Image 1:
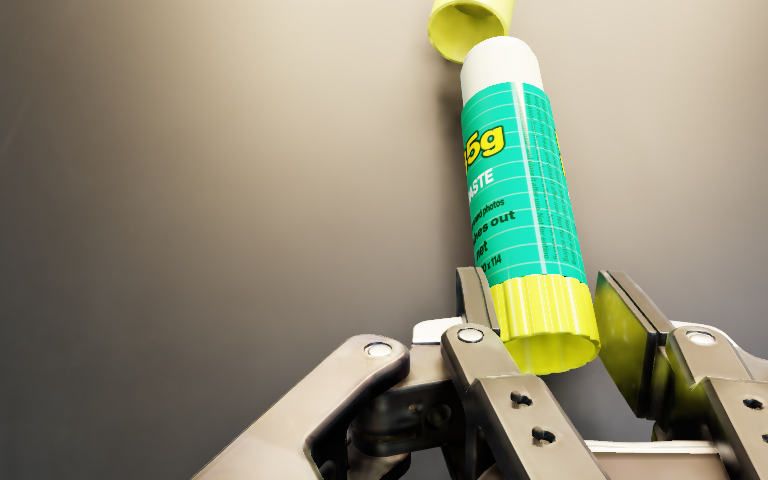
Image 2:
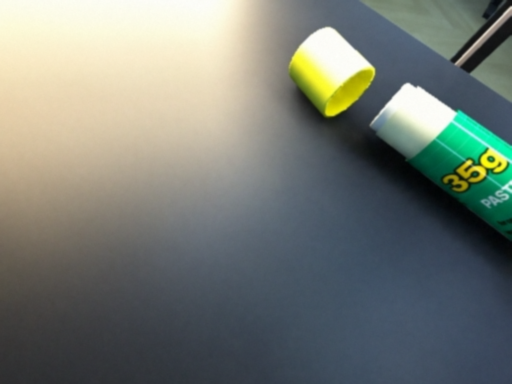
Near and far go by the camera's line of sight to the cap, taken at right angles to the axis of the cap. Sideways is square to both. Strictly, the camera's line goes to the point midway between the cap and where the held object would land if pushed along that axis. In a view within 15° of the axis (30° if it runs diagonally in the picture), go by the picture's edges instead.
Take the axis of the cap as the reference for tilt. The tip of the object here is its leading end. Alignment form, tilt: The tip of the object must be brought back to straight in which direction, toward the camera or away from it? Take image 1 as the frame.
The tip must be brought back 2.0° toward the camera.

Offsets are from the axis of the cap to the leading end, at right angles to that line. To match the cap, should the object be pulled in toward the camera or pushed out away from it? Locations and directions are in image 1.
Pushed out

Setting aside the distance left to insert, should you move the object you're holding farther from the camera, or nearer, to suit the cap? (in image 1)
Farther

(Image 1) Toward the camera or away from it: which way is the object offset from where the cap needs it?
Toward

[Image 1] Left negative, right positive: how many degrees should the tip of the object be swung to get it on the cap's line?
14.0°

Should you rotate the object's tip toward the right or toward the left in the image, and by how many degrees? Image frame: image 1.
Toward the right, 14.0°

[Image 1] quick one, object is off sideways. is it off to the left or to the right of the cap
to the right

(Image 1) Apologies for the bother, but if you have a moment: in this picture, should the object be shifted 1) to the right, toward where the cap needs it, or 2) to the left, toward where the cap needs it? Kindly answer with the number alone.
2

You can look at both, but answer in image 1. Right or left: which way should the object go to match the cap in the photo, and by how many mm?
Left, 13 mm
